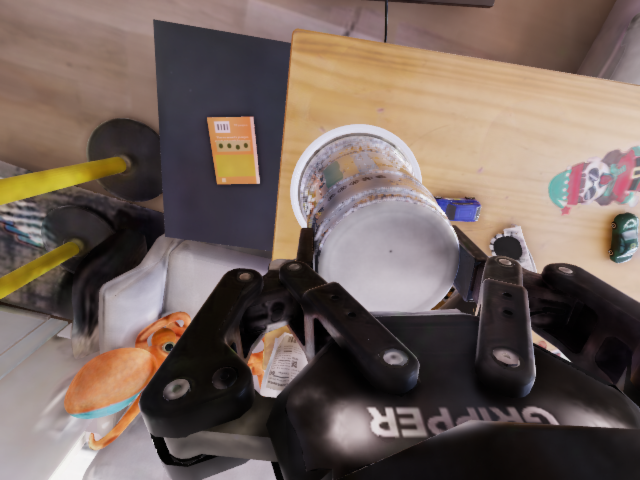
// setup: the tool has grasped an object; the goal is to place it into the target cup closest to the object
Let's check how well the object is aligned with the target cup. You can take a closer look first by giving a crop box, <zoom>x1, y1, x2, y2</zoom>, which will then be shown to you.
<zoom>220, 20, 500, 300</zoom>
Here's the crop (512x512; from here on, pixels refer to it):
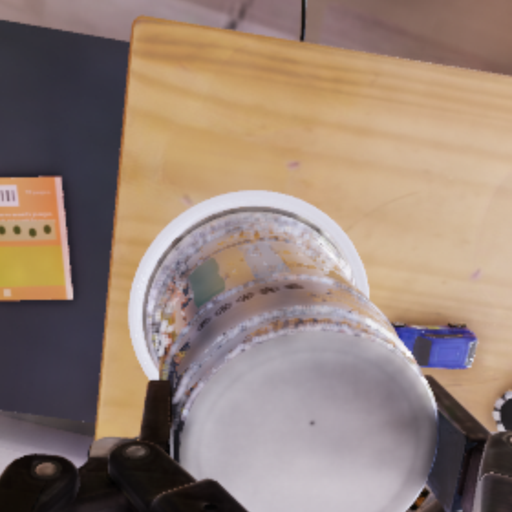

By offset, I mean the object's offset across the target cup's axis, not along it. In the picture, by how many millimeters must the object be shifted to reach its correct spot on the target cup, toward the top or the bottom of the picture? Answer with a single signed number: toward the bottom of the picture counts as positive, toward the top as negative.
+5.4 mm

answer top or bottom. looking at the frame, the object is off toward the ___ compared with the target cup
top

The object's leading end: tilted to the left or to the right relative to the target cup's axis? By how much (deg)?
left, 1°

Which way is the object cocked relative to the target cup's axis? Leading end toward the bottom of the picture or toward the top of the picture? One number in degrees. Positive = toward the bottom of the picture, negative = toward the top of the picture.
-1
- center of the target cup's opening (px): (248, 319)
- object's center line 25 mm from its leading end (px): (256, 335)
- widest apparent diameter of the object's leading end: 218 px
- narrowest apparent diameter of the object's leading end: 206 px
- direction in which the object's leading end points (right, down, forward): [0.00, -0.41, 0.91]
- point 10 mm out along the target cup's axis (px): (251, 324)

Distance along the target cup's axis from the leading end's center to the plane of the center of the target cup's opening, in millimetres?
Can't tell exactly at this size: roughly 0 to 25 mm. A closer look would help.
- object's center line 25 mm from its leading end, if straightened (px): (255, 334)
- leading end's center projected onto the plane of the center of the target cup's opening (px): (244, 308)
